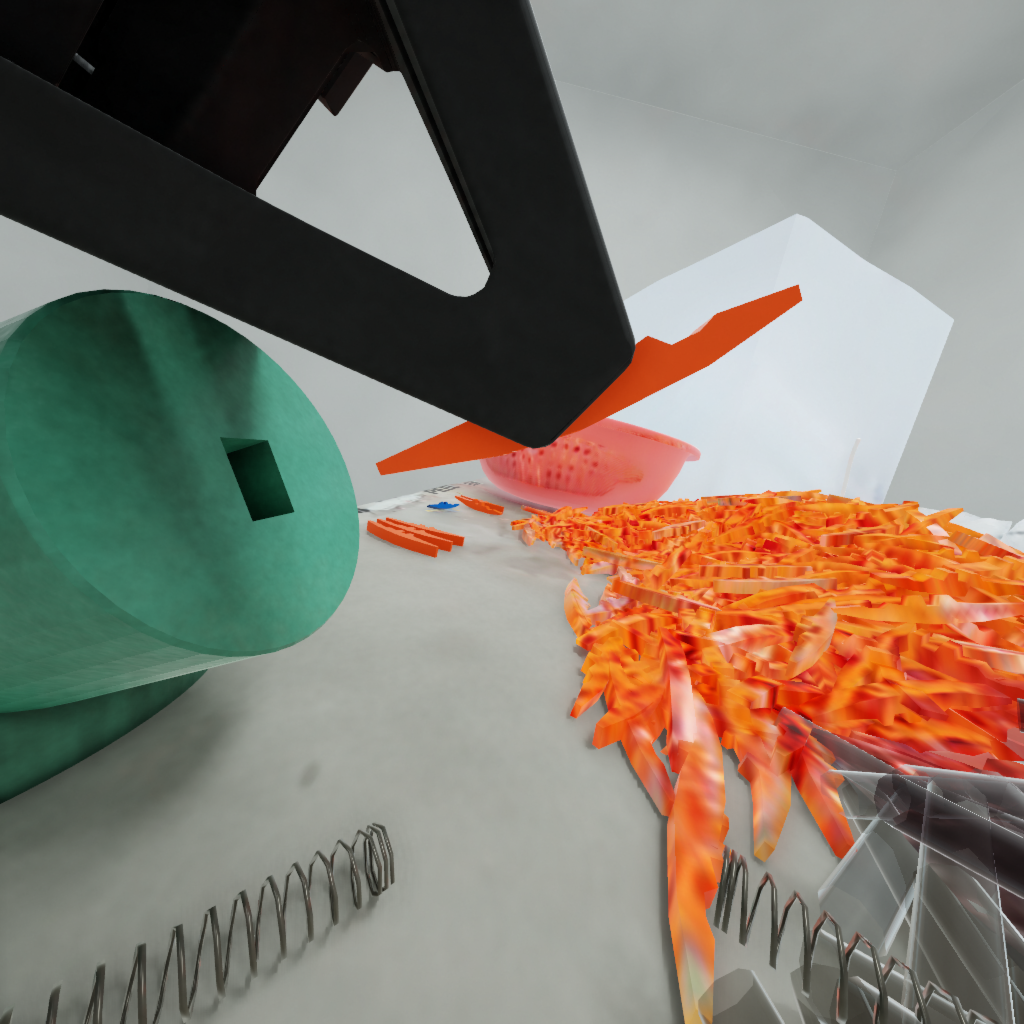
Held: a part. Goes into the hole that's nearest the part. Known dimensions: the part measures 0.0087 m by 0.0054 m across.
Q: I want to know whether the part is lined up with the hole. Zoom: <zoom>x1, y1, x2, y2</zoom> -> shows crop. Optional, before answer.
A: <zoom>80, 340, 630, 890</zoom>
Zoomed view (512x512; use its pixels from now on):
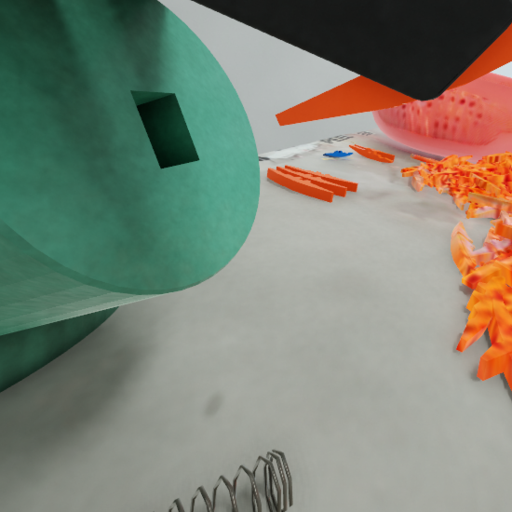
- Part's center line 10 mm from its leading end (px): (354, 91)
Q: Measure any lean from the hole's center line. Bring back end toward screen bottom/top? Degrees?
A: Toward screen bottom, 6.4°
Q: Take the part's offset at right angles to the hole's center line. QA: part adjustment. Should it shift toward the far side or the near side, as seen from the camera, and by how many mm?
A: Far side, 5.8 mm
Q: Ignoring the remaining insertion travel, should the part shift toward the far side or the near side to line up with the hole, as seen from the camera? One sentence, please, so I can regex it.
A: It should shift toward the far side.
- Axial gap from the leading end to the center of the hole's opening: 20.9 mm
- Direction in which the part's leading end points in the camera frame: [-0.92, 0.37, 0.13]
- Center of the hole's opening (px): (168, 128)
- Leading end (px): (286, 120)
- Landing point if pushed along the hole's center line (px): (151, 161)
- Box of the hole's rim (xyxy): [130, 90, 199, 169]
